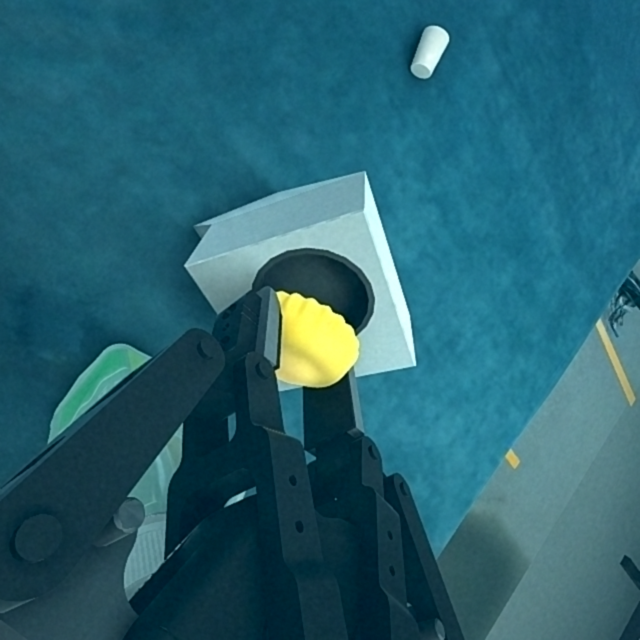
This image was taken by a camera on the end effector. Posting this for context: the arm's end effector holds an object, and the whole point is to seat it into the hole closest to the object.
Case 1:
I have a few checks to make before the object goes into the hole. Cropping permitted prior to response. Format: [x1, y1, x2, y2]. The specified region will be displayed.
[240, 170, 420, 350]
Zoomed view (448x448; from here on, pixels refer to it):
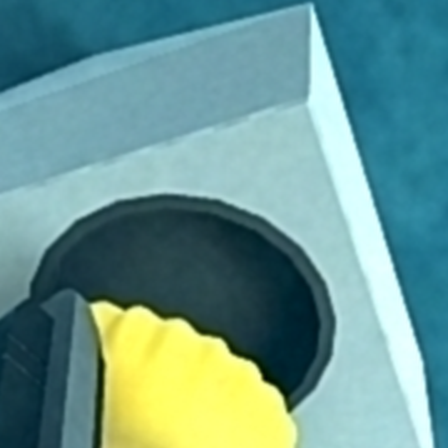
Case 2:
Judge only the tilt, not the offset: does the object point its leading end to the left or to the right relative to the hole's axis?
right
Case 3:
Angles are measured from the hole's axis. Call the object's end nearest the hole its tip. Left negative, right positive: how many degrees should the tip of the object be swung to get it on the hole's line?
-13°
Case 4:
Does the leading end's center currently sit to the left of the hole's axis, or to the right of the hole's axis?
left
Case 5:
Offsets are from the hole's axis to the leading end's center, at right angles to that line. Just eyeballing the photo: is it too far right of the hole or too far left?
It's too far left.
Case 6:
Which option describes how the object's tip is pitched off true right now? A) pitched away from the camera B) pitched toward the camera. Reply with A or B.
B
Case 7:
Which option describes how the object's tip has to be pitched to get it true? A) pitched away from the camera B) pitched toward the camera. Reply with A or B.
A
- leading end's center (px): [163, 386]
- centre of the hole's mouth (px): [180, 330]
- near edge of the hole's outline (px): [202, 210]
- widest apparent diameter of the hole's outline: 279 px
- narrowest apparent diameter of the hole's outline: 219 px
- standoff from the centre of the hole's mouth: 15.0 mm
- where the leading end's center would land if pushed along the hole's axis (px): [174, 329]
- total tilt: 24 degrees
